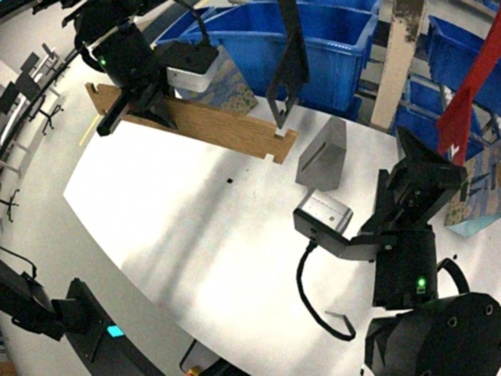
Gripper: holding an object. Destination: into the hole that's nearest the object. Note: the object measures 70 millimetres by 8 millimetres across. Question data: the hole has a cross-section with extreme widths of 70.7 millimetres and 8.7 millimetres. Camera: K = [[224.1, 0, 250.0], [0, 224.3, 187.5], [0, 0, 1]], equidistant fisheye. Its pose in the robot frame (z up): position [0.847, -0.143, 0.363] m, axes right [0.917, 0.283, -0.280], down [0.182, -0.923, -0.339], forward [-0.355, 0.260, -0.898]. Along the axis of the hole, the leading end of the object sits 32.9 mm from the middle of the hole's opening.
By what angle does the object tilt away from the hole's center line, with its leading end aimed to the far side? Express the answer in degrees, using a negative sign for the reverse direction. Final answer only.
-2.6

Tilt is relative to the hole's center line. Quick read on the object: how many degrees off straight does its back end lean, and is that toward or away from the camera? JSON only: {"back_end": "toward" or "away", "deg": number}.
{"back_end": "away", "deg": 2.6}

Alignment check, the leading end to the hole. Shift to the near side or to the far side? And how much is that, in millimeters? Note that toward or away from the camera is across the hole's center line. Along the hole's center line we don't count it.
Can't tell exactly from this view: somewhere between 16.0 mm to the near side and 3.0 mm to the far side. A closer look or another angle would help.

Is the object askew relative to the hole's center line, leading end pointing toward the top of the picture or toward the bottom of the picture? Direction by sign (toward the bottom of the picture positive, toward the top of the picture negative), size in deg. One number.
-2.5

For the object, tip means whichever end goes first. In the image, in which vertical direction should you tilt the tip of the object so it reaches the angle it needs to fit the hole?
Down

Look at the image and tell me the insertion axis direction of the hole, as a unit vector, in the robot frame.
[0.89, 0.00, -0.46]

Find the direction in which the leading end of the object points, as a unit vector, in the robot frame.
[0.91, 0.02, -0.40]

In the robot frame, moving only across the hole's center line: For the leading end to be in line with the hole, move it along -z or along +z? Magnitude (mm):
Unclear from this view: somewhere between 5.0 mm -z and 7.0 mm +z. I'd look again from closer, or from another side.
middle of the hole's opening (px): [312, 158]
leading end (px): [289, 149]
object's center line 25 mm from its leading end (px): [271, 144]
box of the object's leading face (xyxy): [281, 131, 298, 165]
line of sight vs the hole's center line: 72.0 degrees
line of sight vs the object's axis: 80.9 degrees
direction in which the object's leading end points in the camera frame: [0.96, 0.29, 0.04]
